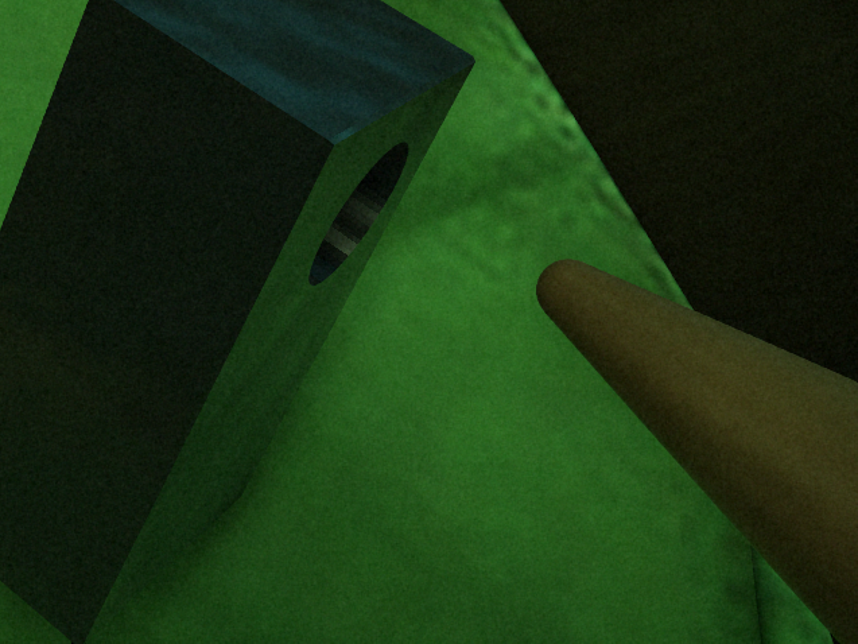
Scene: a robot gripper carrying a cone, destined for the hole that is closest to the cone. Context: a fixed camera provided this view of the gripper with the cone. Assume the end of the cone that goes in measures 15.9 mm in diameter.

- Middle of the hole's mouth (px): [359, 214]
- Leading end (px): [542, 271]
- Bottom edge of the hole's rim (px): [312, 285]
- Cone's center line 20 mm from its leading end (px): [711, 396]
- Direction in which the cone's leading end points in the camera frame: [-0.77, -0.59, 0.24]
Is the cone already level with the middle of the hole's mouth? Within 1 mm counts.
No
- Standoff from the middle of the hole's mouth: 19 mm
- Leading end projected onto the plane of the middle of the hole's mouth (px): [387, 170]
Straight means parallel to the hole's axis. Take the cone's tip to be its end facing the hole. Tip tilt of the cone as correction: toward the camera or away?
As correction, the tip should be tilted 5.5° away from the camera.
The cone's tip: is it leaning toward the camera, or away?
toward
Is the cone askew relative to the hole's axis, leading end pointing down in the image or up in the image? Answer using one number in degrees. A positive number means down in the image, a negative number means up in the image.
-3.4
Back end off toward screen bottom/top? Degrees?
Toward screen bottom, 3.4°
